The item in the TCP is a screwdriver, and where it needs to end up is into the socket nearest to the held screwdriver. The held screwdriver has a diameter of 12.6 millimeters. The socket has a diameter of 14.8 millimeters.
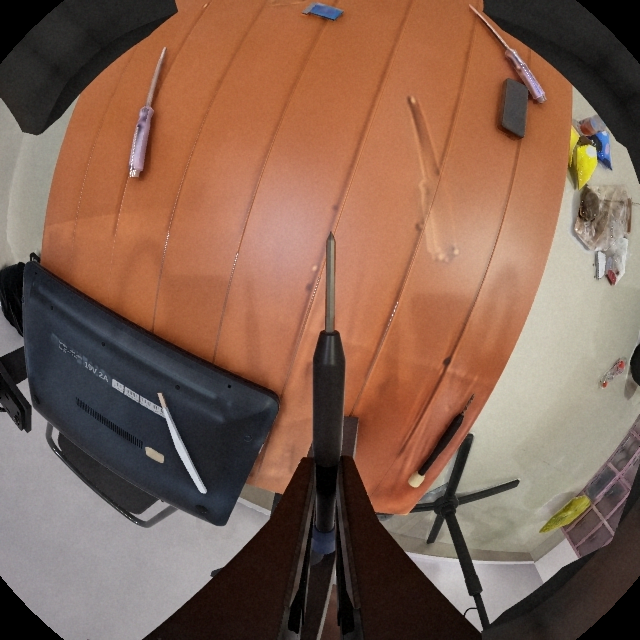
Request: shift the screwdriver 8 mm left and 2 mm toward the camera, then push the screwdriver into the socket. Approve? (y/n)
Yes. It's already straight, so go ahead.
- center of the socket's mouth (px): [308, 553]
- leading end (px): [324, 544]
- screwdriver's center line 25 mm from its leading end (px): [325, 517]
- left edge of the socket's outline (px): [292, 552]
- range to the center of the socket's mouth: 15.0 cm
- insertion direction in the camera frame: [0.00, 0.96, 0.27]
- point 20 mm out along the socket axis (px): [306, 533]
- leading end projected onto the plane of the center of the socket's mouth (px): [324, 549]
